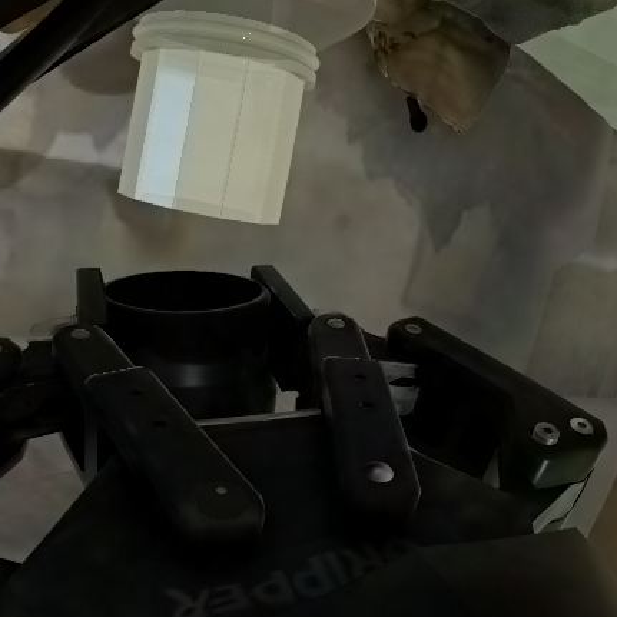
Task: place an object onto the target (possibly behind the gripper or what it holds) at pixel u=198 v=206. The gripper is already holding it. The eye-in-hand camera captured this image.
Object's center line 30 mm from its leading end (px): (182, 389)
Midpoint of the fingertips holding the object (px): (175, 293)
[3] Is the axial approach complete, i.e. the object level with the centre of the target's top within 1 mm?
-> No
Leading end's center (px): (183, 288)
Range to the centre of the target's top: 14.7 cm
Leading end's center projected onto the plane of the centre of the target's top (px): (199, 204)
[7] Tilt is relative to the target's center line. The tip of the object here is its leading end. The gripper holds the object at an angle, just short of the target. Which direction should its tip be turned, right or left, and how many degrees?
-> Right, 11 degrees
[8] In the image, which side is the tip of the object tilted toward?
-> Left
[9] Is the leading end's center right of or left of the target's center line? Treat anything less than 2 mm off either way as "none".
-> none
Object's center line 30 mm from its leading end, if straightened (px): (161, 388)
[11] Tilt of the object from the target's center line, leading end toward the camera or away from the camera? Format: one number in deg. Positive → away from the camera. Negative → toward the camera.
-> -2
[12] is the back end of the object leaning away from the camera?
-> yes
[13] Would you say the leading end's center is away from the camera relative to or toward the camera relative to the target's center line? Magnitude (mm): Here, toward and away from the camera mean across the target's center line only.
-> Unclear from this view: probably between 3.0 mm away and 22.0 mm away. I'd look again from closer, or from another side.
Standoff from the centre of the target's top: 23.0 mm
